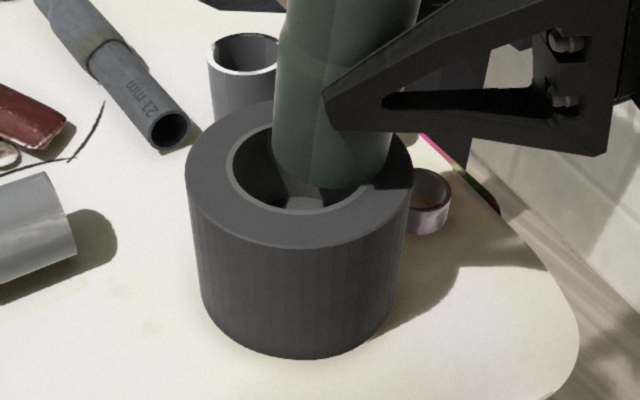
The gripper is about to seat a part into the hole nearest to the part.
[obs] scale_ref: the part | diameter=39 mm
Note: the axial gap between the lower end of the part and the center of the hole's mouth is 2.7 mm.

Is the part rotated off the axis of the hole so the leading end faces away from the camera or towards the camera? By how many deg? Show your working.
If it were straight, the part would be seen about 51° from end-on
It's seen about 44° from end-on
Its tail end leans 51 - 44 = 7° towards the camera, so its leading end points away from the camera
Answer: Away, 7 degrees

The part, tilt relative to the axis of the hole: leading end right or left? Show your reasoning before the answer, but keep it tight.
Leading end at [329, 145]
50 mm back along its center line: [348, 24]
If it were straight, that would be at [335, 10]
The difference has a component of 13.3 px right
At about 3.52 px/mm, that's 13.3 / 3.52 = 3.8 mm
Its tail end leans asin(3.8 / 50) = 4° that way, so its leading end points left
Answer: Left

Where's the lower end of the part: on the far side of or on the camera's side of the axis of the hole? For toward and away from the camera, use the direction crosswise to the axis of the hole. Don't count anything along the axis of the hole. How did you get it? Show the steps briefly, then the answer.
Leading end at [329, 145], hole at [299, 163]
Gap along the axis ≈ 2.7 mm
Pushed straight in, it lands at [329, 151]
Its miss has a component of 12.7 px away from the camera
Scale that way ≈ 1.94 px/mm
Offset = 12.7 / 1.94 = 6.5 mm
Answer: Far side

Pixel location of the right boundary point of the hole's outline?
[366, 165]

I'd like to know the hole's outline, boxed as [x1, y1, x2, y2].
[232, 123, 366, 209]

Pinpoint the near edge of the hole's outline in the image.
[297, 210]

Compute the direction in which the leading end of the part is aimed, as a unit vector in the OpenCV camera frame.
[-0.10, 0.63, 0.77]

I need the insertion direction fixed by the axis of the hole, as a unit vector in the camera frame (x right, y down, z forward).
[-0.03, 0.72, 0.69]

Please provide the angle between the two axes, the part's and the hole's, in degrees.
9 degrees
